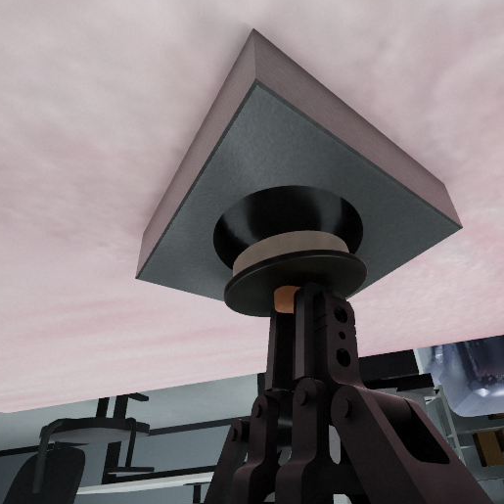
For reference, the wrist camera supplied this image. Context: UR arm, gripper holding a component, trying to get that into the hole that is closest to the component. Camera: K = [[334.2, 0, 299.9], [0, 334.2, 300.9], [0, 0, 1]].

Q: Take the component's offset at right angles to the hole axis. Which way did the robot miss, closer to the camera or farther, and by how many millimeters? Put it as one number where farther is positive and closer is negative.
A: +7.0 mm
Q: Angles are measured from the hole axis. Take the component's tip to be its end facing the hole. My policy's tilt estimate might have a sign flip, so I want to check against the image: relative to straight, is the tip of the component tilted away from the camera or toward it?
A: The tip is tilted toward the camera.
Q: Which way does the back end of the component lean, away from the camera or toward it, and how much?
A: Away from the camera, 8.6 degrees.
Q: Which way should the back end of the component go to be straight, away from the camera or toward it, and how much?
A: Toward the camera, 8.6 degrees.
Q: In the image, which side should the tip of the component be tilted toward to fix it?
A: Right
